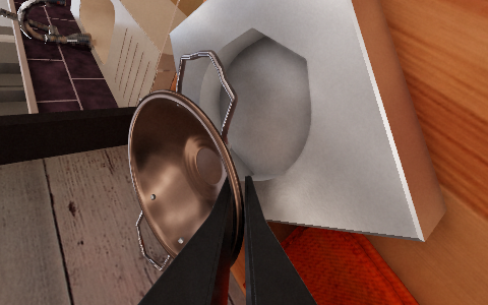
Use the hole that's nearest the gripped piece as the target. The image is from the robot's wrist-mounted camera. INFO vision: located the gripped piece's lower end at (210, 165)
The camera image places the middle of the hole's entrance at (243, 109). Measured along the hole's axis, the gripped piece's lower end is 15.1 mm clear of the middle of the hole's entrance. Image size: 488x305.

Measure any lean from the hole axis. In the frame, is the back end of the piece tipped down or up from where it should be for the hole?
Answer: down
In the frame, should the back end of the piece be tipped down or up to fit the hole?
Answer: up
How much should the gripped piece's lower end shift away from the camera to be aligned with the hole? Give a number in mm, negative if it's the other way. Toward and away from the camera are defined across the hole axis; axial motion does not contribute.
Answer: -23.7
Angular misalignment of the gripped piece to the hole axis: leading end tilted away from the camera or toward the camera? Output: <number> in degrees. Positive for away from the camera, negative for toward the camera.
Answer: 1
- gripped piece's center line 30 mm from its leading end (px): (169, 181)
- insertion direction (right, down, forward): [0.78, -0.06, 0.62]
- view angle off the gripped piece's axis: 53 deg
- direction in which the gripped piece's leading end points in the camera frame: [0.76, -0.15, 0.64]
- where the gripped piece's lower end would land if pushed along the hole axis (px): (227, 161)
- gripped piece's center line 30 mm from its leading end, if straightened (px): (168, 176)
